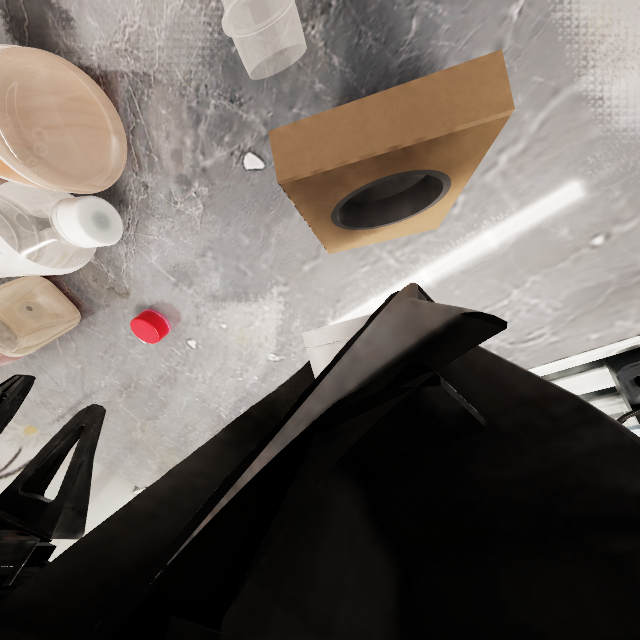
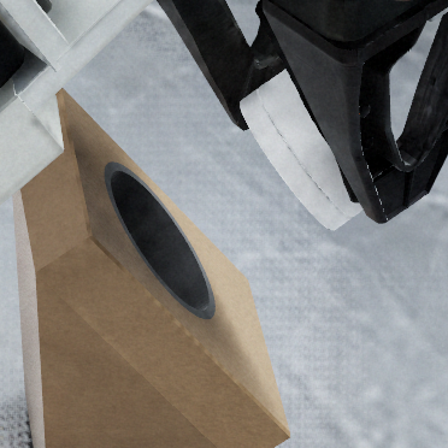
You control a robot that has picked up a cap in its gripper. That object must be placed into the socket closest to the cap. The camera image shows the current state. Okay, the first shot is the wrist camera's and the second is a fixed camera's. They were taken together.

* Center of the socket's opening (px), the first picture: (387, 205)
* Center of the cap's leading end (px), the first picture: (352, 319)
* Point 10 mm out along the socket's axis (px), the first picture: (393, 235)
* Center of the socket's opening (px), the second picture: (160, 240)
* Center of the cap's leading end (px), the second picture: (286, 166)
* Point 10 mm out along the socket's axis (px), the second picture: (199, 213)
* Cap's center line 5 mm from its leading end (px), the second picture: (307, 151)
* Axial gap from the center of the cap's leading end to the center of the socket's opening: 34.9 mm
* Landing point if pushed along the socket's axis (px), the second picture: (142, 262)
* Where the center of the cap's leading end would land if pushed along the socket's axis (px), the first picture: (331, 206)

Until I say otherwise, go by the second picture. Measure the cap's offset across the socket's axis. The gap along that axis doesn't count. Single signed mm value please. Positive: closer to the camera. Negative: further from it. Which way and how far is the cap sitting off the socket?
20.2

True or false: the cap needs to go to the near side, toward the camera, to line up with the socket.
False

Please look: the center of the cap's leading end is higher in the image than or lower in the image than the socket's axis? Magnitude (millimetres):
1.7 mm lower

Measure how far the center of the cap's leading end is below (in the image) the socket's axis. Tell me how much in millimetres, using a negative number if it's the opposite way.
1.7

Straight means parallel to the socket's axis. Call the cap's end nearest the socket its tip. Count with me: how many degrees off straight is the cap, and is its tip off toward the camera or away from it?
5 degrees, toward the camera.

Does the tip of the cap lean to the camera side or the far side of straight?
It leans to the camera side, by 5°.

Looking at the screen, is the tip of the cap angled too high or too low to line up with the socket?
Too low
